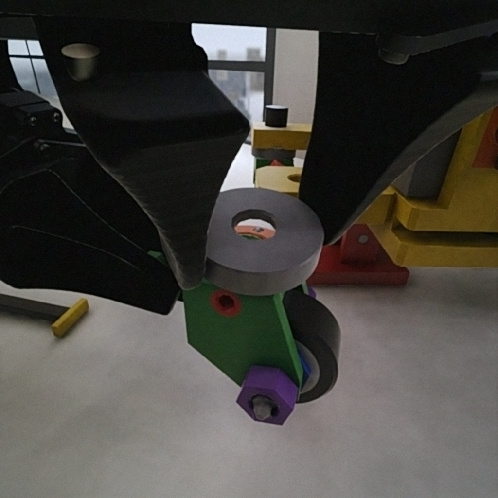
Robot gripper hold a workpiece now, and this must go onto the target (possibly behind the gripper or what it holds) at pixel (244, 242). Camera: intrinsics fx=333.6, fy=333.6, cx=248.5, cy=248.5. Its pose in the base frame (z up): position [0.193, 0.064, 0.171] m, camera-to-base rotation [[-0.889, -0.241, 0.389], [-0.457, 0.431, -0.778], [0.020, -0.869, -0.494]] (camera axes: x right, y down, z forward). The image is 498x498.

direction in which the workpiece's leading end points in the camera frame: [-0.06, 0.73, 0.68]

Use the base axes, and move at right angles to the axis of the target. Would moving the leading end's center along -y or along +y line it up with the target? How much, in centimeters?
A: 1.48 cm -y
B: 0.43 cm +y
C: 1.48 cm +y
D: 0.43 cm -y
A
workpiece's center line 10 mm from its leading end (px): (255, 224)

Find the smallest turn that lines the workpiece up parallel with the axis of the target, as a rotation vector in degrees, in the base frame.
[11, 8, 0]
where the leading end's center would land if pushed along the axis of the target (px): (253, 266)
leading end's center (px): (253, 246)

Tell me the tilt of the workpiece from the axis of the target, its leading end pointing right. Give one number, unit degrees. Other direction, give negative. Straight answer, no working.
-2

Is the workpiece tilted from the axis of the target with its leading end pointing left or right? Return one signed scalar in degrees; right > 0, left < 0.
-2

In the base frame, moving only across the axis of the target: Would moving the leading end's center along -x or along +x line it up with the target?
+x
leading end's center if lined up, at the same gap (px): (244, 224)
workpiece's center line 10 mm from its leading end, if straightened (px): (254, 221)

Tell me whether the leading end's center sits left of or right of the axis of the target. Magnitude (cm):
right, 0.37 cm

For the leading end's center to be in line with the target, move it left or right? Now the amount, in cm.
left, 0.37 cm

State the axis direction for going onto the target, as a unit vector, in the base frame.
[0.00, 0.00, -1.00]

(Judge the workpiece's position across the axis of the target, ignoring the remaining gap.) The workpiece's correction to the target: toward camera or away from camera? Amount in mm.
Away from camera, 18.4 mm.

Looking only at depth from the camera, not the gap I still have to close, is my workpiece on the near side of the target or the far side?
It's on the near side.

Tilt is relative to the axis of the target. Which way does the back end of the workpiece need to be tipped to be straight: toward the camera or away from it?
The back end needs to be tipped away from the camera.

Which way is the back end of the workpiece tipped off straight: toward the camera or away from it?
The back end is tipped toward the camera.
